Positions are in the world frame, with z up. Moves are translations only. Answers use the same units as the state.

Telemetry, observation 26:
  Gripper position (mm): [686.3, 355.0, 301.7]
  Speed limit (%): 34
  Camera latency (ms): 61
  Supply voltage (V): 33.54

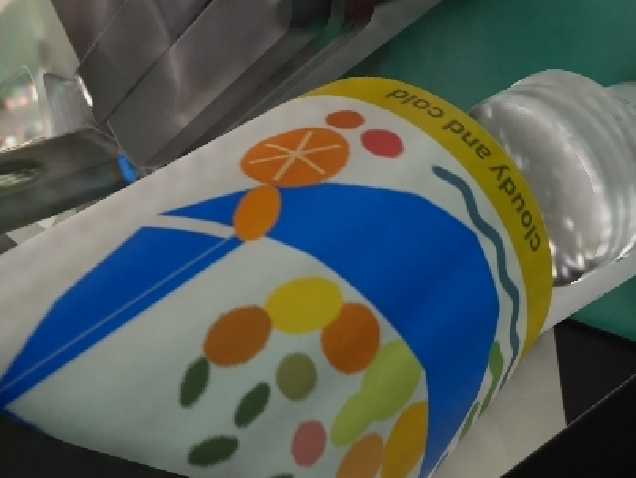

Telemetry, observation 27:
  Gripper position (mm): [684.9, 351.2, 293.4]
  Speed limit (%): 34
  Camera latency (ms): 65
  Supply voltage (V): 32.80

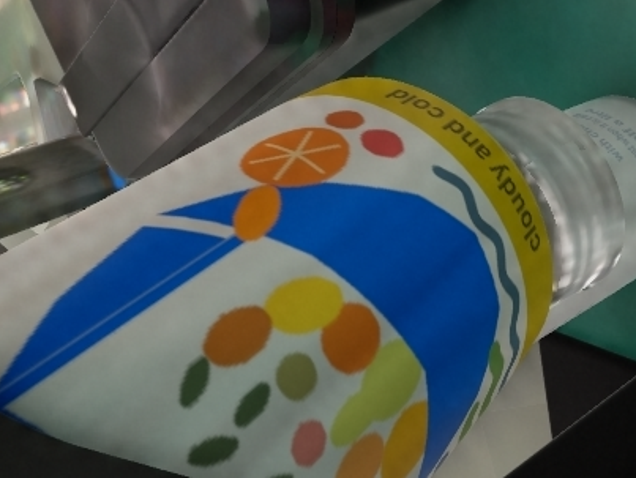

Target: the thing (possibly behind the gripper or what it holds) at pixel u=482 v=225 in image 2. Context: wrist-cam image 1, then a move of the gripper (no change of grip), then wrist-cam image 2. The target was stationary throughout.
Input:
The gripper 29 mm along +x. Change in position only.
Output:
[29.0, 0.0, 0.0]
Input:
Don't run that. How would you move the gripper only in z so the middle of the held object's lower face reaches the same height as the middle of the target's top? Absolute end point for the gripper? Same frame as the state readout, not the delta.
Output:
[684.9, 351.2, 284.4]
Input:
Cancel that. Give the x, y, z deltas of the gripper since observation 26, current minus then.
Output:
[-1.4, -3.8, -8.3]
